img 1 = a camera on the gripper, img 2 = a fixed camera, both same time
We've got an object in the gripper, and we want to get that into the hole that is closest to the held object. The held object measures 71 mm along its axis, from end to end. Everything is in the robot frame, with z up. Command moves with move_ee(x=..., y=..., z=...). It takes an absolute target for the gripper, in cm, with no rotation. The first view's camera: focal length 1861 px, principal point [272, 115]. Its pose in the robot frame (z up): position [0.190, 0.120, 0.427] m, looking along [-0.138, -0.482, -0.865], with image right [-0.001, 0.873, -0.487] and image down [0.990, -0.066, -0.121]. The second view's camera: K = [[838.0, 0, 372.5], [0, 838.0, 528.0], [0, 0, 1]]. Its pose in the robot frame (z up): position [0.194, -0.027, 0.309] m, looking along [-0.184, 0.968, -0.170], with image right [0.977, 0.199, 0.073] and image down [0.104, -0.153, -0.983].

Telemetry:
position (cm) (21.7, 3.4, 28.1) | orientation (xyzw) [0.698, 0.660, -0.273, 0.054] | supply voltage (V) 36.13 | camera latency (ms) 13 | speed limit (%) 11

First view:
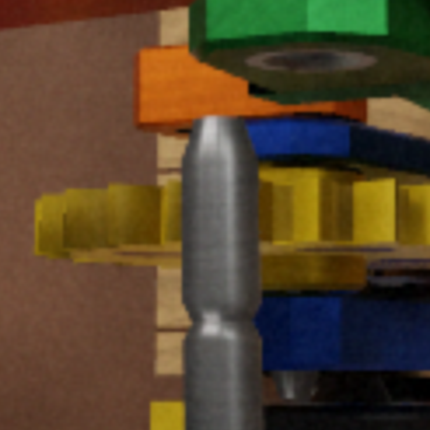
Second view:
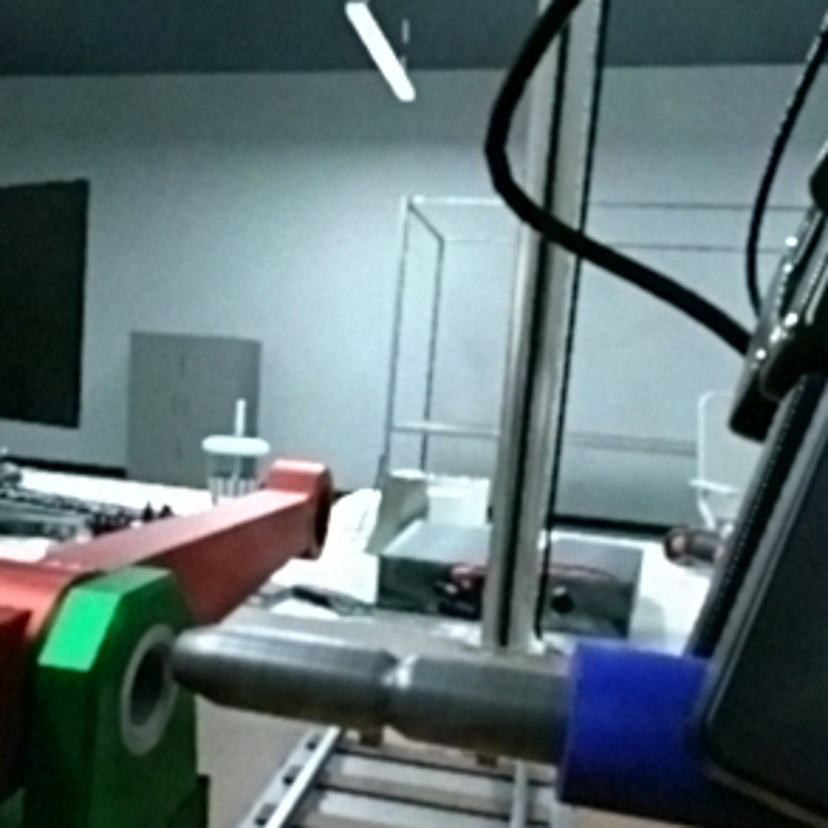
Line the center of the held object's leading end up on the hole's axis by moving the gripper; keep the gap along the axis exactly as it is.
move_ee(x=21.7, y=4.0, z=27.5)
